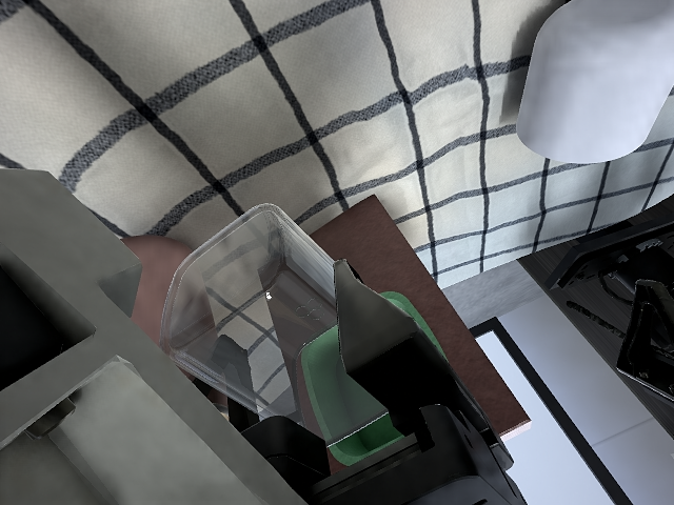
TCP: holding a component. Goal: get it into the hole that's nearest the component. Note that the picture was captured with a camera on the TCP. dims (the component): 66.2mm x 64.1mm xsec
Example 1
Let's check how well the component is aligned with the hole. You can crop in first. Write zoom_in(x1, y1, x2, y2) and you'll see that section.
zoom_in(250, 105, 650, 505)
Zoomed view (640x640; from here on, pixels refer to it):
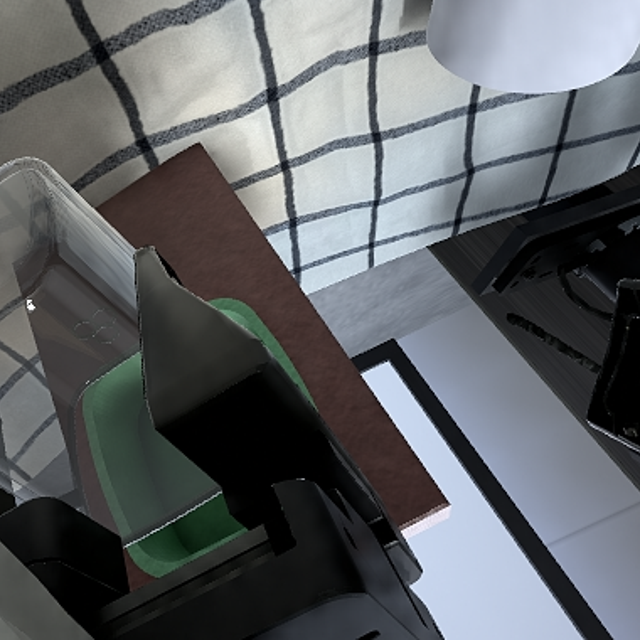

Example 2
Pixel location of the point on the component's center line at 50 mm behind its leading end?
(59, 347)

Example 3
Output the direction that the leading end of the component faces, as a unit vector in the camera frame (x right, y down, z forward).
[0.54, 0.61, 0.59]

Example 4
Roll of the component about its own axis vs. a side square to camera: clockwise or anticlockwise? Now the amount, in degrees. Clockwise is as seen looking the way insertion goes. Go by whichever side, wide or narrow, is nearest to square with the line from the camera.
Clockwise, 29°

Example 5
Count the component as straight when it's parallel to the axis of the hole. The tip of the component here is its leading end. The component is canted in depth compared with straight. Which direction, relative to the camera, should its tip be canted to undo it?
Away from the camera

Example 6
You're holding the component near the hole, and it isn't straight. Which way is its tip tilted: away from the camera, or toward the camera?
toward

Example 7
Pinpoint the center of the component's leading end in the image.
(154, 422)

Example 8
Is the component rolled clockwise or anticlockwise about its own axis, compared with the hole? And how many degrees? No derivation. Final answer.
Anticlockwise, 1°

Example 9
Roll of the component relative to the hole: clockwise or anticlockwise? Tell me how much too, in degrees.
Anticlockwise, 1°

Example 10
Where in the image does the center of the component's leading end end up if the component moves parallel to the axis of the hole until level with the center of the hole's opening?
(166, 427)

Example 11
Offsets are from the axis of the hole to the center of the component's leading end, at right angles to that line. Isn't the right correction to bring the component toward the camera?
Yes

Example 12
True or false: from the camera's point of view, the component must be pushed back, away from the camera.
False

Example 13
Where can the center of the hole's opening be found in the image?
(194, 425)
